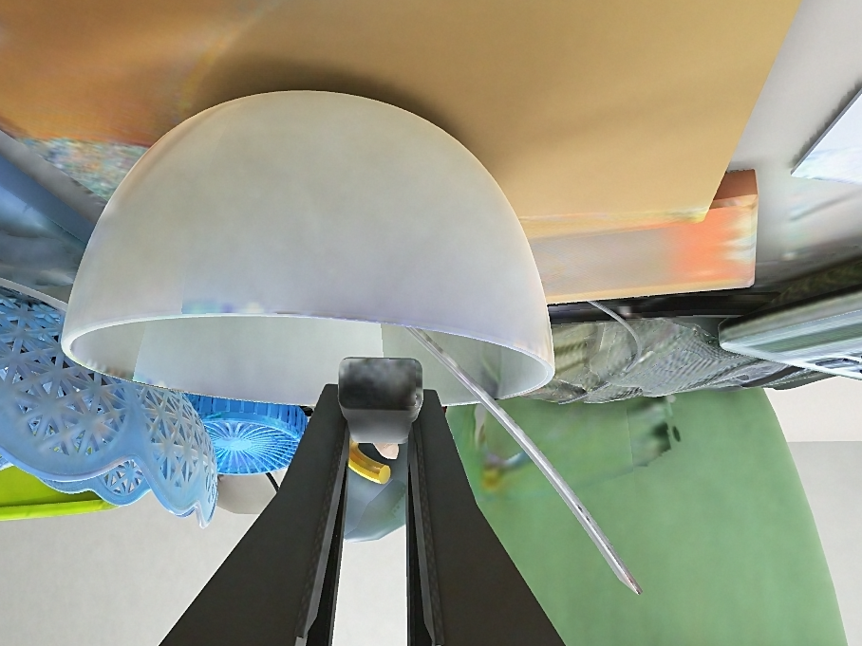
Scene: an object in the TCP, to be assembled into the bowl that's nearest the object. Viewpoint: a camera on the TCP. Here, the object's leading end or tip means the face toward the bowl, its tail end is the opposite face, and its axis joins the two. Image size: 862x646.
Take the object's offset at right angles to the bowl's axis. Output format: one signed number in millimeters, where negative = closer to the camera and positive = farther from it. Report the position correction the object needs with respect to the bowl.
15
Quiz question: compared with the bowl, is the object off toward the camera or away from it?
Toward it
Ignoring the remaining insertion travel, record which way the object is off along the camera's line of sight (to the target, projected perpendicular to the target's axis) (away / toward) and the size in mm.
Toward, 15 mm
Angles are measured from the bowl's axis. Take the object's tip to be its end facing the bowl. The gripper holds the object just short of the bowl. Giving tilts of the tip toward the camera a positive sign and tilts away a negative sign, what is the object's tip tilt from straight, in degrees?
-2°
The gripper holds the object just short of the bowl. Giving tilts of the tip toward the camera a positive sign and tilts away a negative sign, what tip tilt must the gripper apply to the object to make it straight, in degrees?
+2°
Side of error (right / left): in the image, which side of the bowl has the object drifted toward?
Right
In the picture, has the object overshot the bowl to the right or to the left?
It has overshot to the right.
